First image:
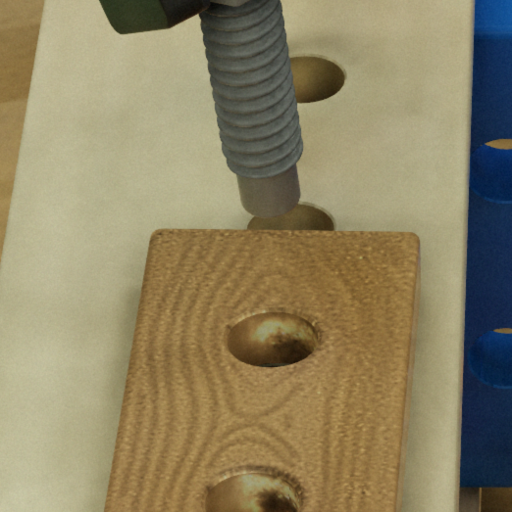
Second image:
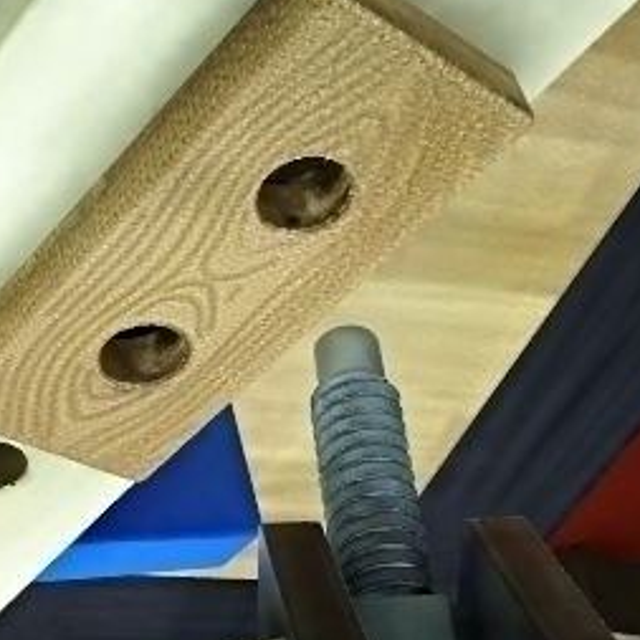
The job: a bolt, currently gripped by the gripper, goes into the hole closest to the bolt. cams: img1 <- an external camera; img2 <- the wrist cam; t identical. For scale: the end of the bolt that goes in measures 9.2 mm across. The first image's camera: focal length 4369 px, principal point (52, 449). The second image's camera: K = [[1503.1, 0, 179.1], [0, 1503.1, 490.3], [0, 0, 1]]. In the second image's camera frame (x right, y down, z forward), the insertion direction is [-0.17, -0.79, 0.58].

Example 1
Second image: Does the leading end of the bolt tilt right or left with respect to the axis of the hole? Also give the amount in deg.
Right, 7 deg
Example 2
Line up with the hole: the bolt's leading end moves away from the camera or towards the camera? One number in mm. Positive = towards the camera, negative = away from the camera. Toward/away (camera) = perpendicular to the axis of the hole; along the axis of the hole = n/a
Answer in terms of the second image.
2
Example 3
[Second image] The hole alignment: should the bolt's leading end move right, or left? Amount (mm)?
Right, 1 mm
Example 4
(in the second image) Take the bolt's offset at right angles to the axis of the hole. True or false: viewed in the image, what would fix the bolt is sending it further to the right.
True
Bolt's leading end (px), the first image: (271, 200)
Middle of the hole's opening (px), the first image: (272, 336)
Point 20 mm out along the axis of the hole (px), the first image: (266, 225)
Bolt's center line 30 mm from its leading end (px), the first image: (244, 34)
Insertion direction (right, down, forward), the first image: [0.07, 0.77, 0.63]
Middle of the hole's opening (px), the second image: (304, 196)
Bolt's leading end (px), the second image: (345, 344)
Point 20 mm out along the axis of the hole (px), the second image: (339, 301)
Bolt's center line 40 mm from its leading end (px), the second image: (388, 616)
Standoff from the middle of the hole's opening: 26 mm
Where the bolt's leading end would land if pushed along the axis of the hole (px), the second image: (301, 207)
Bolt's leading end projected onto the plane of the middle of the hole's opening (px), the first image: (278, 344)
